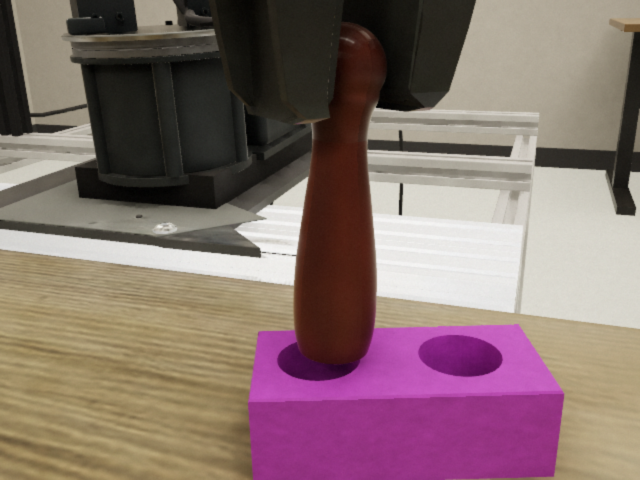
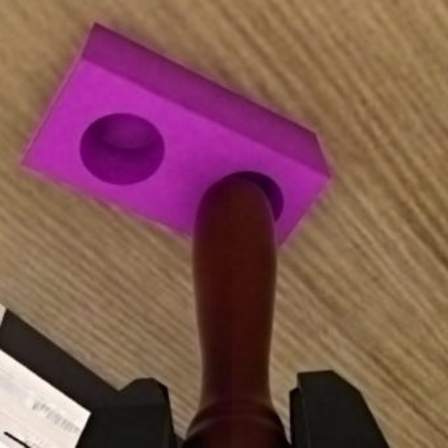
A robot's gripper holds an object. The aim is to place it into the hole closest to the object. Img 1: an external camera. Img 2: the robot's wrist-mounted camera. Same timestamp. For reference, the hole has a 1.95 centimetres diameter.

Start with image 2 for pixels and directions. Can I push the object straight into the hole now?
No. Tilt the object's rear end 3° right, pivoting on its leading end. Shift the object 3 mm right and 2 mm away from the camera. Then guide it straight in.
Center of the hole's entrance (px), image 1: [318, 358]
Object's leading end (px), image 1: [333, 348]
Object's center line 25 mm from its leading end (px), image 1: [336, 246]
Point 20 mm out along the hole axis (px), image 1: [317, 279]
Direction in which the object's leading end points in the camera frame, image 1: [-0.02, 0.95, 0.30]
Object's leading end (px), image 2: [233, 204]
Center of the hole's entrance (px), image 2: [244, 204]
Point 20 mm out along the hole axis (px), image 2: [251, 262]
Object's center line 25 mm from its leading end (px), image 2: [234, 282]
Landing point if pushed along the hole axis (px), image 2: [233, 198]
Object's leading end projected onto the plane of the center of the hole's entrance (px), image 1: [333, 358]
